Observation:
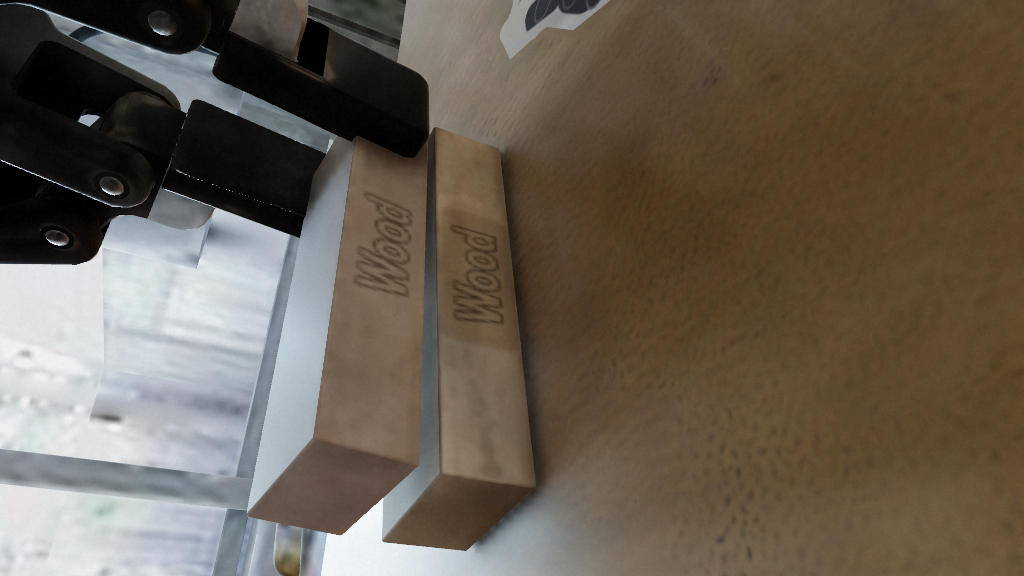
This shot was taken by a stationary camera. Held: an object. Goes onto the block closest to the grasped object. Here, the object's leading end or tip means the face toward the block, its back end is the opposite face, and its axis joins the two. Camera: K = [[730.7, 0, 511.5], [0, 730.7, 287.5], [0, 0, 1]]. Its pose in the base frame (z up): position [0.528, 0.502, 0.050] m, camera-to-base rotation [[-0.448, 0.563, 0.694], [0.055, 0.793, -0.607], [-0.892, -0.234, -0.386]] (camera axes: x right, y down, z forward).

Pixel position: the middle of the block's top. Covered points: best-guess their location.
(410, 308)
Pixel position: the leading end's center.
(391, 303)
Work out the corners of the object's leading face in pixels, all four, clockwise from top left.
(429, 127), (420, 466), (341, 537), (374, 205)
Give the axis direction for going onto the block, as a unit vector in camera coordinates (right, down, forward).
[0.89, 0.23, 0.39]
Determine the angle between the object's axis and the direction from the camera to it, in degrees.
72
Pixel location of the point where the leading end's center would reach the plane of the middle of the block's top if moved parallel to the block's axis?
(410, 307)
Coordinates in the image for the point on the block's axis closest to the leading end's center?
(392, 303)
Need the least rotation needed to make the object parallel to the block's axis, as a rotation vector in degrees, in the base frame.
[-3, 8, 0]
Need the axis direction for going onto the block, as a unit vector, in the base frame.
[0.00, 0.00, -1.00]
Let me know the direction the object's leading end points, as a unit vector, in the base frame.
[0.14, 0.04, -0.99]
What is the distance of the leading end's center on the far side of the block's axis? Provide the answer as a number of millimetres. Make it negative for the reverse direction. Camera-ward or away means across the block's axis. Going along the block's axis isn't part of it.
0.4
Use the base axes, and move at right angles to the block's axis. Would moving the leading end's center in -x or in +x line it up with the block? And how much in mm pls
0.3 mm -x
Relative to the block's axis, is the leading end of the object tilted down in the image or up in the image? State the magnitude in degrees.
7 deg down
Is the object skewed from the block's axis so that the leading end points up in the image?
No
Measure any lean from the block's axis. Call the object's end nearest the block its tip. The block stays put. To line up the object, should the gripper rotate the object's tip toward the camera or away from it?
Rotate the tip 5° toward the camera.
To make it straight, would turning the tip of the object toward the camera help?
Yes
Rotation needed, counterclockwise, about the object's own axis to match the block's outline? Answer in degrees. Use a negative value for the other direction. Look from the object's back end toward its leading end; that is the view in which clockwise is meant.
-1
